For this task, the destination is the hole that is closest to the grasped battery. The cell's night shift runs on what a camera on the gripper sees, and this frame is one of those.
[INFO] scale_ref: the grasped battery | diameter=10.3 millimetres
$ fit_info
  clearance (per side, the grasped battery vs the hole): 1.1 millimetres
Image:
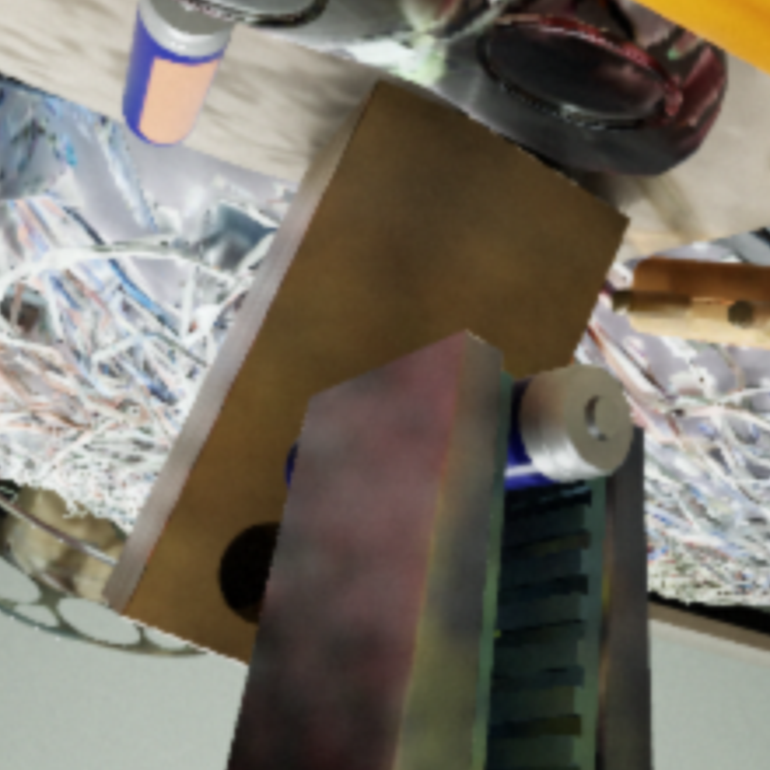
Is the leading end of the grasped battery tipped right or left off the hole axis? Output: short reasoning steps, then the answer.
Leading end at [319, 474]
30 mm back along its center line: [495, 438]
If it were straight, that would be at [397, 461]
The difference has a component of 105.6 px right
At about 9.87 px/mm, that's 105.6 / 9.87 = 10.7 mm
Its tail end leans asin(10.7 / 30) = 21° that way, so its leading end points left
Answer: left
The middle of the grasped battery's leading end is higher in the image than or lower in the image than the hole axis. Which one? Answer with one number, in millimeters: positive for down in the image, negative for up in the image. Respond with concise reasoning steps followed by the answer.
Leading end at [319, 474], hole at [271, 574]
Gap along the axis ≈ 6.3 mm
Pushed straight in, it lands at [307, 476]
Its miss has a component of 98.1 px up in the image
Scale that way ≈ 8.21 px/mm
Offset = 98.1 / 8.21 = 11.9 mm
Answer: -11.9
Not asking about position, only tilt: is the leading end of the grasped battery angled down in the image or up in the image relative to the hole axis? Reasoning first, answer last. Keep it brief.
Leading end at [319, 474]
30 mm back along its center line: [495, 438]
If it were straight, that would be at [397, 461]
The difference has a component of 26.9 px up in the image
At about 10.48 px/mm, that's 26.9 / 10.48 = 2.6 mm
Its tail end leans asin(2.6 / 30) = 5° that way, so its leading end points down in the image
Answer: down
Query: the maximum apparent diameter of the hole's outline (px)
106
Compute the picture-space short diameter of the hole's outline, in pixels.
102
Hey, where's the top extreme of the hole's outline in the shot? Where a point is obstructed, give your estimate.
[272, 522]
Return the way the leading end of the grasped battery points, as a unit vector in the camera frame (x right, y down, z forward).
[-0.70, 0.12, 0.71]
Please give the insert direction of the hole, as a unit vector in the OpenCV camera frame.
[-0.40, 0.04, 0.92]
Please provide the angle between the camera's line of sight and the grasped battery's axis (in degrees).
35
